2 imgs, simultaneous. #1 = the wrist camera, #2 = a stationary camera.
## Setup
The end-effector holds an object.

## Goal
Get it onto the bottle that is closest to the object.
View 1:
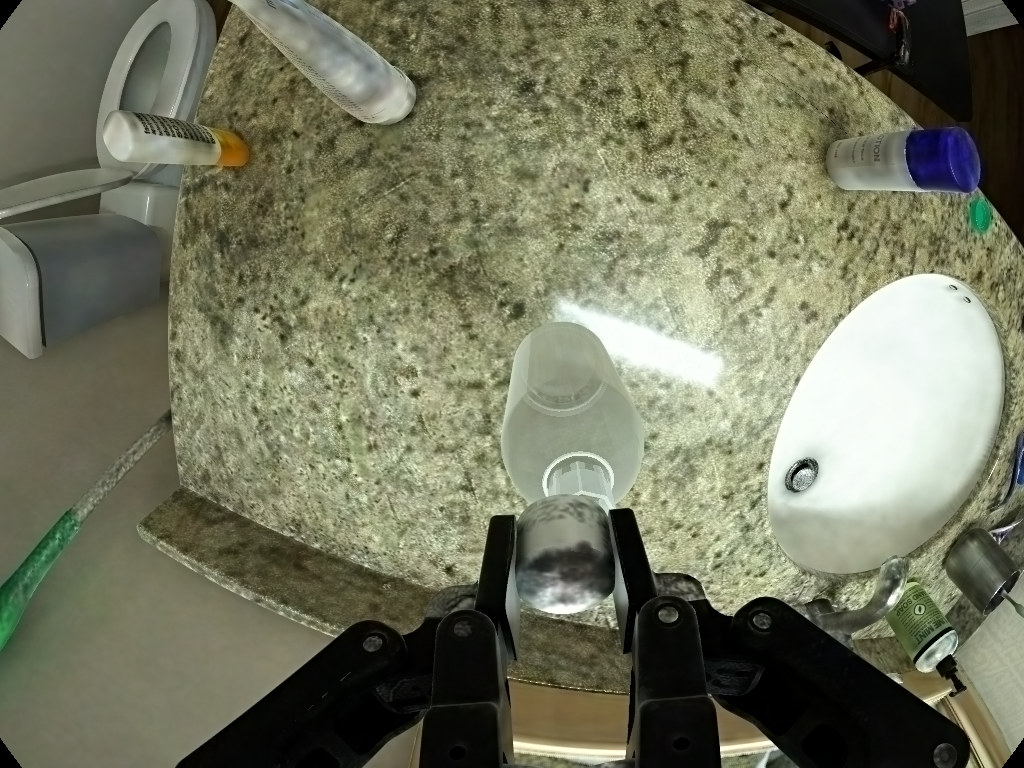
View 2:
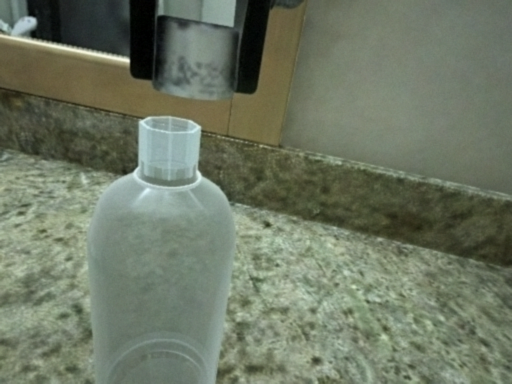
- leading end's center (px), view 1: (563, 531)
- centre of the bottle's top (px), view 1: (583, 518)
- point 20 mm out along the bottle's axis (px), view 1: (587, 558)
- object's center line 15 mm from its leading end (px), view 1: (564, 566)
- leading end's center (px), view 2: (193, 90)
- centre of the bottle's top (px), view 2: (170, 123)
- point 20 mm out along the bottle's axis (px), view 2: (173, 70)
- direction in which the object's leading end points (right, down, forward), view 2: [-0.16, 0.90, 0.41]
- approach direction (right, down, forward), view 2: [-0.16, 0.89, 0.43]
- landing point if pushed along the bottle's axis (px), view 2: (190, 131)
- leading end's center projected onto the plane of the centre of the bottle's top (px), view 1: (561, 502)
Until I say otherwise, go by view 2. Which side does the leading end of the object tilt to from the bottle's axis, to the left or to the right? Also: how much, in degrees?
0°
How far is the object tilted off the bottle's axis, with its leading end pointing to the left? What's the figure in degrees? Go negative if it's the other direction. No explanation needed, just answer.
0
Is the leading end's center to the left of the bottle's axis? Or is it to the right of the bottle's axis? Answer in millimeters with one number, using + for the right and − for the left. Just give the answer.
7.3
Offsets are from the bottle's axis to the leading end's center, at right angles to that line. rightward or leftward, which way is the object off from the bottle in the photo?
rightward
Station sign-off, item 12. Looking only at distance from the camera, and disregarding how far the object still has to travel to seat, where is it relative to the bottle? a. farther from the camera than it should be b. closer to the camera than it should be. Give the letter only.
b
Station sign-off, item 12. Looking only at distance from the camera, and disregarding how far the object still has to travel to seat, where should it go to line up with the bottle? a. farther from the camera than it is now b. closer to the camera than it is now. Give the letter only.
a
